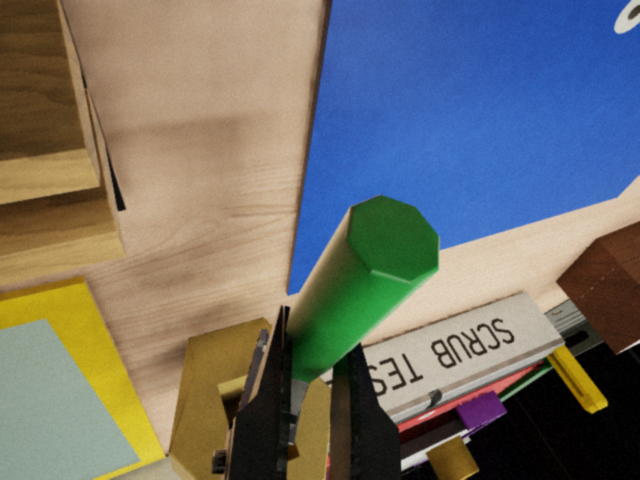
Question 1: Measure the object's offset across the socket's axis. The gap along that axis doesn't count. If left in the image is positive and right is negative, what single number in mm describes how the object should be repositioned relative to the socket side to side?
+2.7 mm

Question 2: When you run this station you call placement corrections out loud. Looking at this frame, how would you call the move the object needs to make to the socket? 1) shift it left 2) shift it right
1

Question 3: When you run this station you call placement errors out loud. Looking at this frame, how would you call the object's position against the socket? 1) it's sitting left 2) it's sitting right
2

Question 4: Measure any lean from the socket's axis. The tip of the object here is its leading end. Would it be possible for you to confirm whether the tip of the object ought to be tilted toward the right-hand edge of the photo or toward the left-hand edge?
It ought to be tilted toward the right-hand edge.

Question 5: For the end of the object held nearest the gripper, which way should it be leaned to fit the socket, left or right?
left

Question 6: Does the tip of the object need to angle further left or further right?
Further right

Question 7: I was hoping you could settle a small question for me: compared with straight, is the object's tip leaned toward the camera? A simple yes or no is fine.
No

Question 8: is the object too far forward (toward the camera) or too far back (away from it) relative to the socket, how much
too far back, 6.0 mm

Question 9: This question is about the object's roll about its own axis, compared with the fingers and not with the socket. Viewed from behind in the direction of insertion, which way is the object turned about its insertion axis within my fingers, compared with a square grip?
Clockwise

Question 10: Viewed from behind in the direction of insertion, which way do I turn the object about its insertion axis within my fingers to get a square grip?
Anticlockwise

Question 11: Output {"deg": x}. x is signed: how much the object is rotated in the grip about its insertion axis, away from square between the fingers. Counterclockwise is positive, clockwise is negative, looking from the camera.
{"deg": -10}

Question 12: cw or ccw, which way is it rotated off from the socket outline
cw

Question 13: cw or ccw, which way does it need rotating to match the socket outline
ccw
